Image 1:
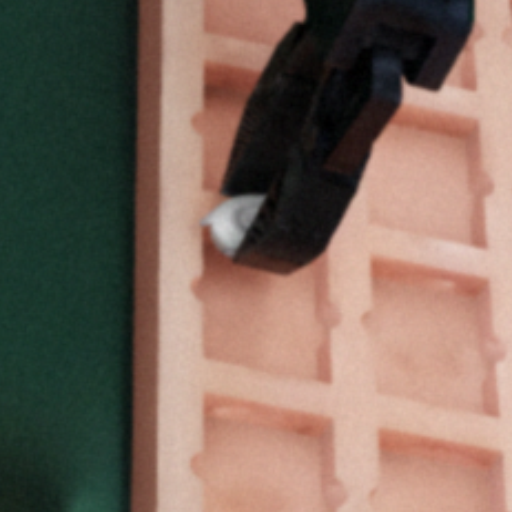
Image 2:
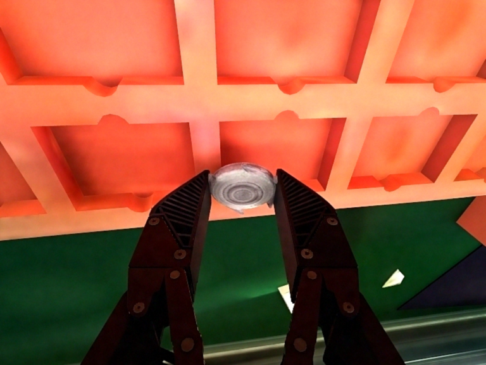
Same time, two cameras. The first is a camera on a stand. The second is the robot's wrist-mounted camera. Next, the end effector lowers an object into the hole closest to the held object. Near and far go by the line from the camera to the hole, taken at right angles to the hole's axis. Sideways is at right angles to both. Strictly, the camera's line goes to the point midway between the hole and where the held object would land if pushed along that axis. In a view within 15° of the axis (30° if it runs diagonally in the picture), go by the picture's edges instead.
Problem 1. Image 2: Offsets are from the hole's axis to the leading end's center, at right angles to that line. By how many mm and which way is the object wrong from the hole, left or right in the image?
28.0 mm left
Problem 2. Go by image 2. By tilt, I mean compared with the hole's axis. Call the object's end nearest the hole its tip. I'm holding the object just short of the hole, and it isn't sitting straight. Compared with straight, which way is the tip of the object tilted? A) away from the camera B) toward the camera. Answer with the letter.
B
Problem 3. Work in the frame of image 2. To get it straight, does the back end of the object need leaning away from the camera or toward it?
Toward the camera
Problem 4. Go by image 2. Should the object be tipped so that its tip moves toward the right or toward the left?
Its tip should move toward the left.
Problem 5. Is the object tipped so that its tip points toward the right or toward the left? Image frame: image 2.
Its tip points toward the right.
